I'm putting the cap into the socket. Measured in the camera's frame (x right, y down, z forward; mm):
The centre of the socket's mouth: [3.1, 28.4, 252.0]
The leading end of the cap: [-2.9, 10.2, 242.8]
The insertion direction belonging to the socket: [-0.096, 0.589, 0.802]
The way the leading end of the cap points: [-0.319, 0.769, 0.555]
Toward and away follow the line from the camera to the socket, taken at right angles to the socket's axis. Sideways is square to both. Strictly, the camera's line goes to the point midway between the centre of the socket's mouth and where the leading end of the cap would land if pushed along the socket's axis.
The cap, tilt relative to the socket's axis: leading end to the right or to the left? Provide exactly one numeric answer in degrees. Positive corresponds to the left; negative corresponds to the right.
11
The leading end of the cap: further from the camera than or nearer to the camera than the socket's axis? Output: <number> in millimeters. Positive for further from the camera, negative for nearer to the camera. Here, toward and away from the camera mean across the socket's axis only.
8.0
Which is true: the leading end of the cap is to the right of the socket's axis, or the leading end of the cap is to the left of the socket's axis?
Left
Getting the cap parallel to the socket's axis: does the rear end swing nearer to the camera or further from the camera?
Nearer
